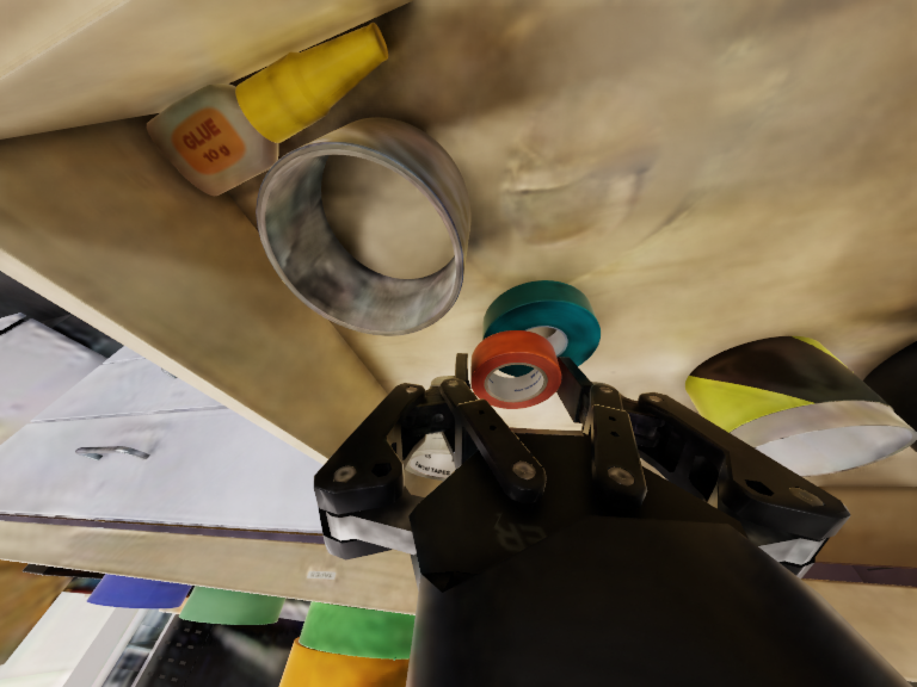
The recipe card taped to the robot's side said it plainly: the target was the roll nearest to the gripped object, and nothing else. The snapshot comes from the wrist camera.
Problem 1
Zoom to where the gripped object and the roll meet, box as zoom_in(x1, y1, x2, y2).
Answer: zoom_in(380, 150, 670, 440)
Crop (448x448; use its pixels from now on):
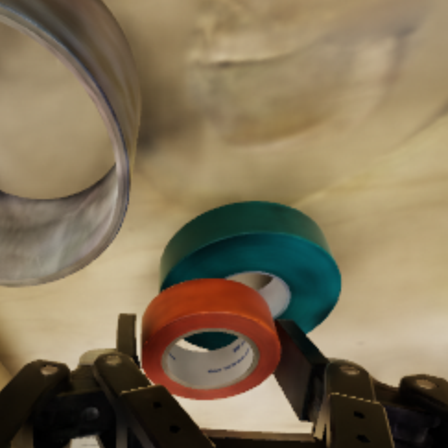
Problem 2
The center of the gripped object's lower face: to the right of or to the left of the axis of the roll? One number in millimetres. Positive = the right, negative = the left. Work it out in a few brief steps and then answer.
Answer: Leading end at [204, 325], roll at [246, 302]
Gap along the axis ≈ 8.5 mm
Pushed straight on, it lands at [203, 310]
Its miss has a component of 43.6 px to the left
Scale that way ≈ 2.44 px/mm
Offset = 43.6 / 2.44 = 17.9 mm
Answer: -17.9
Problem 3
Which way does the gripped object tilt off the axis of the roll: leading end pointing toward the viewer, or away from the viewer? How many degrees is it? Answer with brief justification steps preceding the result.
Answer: If it were straight, the gripped object would be seen about 51° from end-on
It's seen about 47° from end-on
Its back end leans 51 - 47 = 4° toward the viewer, so its leading end points away from the viewer
Answer: away, 4 degrees
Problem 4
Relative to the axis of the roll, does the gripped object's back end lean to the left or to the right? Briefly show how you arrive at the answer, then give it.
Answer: Leading end at [204, 325]
10 mm back along its center line: [207, 343]
If it were straight, that would be at [206, 344]
The difference has a component of 1.3 px to the right
At about 2.56 px/mm, that's 1.3 / 2.56 = 0.5 mm
Its back end leans asin(0.5 / 10) = 3° that way, so its leading end points to the left
Answer: right
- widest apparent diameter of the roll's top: 184 px
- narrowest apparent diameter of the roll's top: 119 px
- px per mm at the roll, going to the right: 2.5
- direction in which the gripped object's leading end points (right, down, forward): [0.05, -0.67, 0.74]
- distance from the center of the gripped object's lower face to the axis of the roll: 18.0 mm
